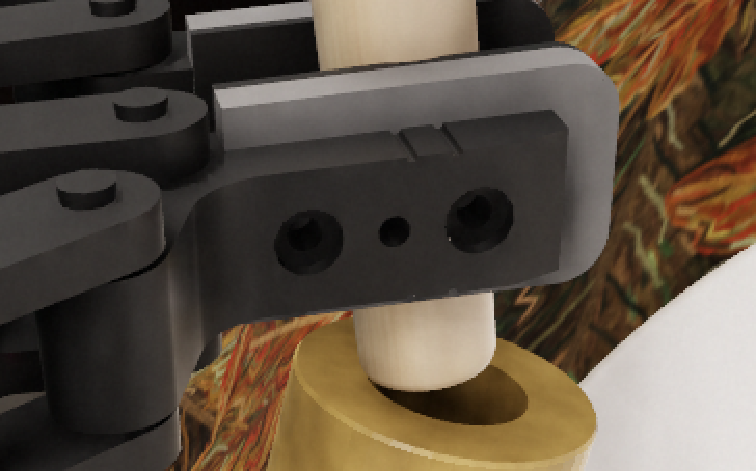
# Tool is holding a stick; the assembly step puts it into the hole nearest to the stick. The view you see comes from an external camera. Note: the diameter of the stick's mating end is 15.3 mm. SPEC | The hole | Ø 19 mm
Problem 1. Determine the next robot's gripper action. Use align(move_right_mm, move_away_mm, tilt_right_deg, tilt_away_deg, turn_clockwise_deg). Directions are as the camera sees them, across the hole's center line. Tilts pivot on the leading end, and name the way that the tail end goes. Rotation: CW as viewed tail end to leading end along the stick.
align(2.7, 3.1, 19, 8, 0)
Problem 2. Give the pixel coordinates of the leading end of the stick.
(427, 361)
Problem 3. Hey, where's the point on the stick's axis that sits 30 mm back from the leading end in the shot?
(403, 102)
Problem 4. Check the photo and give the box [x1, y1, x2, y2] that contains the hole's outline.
[364, 345, 528, 425]
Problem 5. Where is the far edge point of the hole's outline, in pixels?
(455, 351)
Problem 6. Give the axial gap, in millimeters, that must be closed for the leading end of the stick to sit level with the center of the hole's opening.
3.5 mm
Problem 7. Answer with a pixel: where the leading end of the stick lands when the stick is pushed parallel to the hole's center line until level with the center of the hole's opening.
(419, 389)
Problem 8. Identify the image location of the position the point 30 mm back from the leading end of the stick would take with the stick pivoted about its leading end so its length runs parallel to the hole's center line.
(504, 96)
